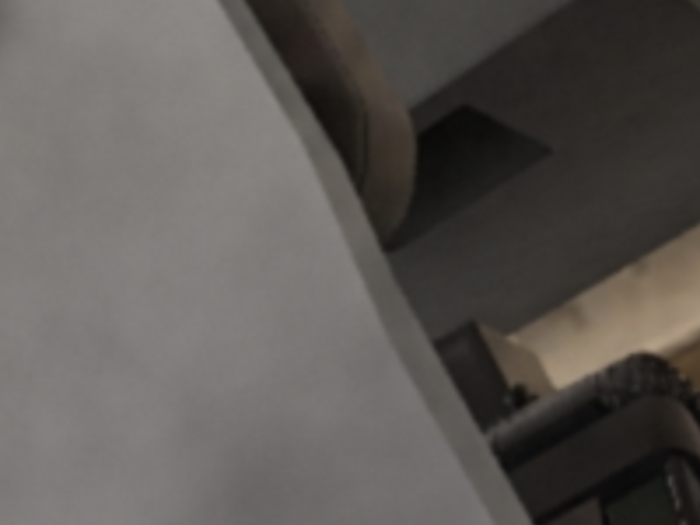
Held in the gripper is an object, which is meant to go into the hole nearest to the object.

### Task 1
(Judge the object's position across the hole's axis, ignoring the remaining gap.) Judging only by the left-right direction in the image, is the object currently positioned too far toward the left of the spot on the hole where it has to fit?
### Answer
Yes
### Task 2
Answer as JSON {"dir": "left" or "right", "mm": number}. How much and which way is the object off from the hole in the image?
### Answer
{"dir": "left", "mm": 11}
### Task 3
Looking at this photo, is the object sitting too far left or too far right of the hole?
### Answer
It's sitting too far left.
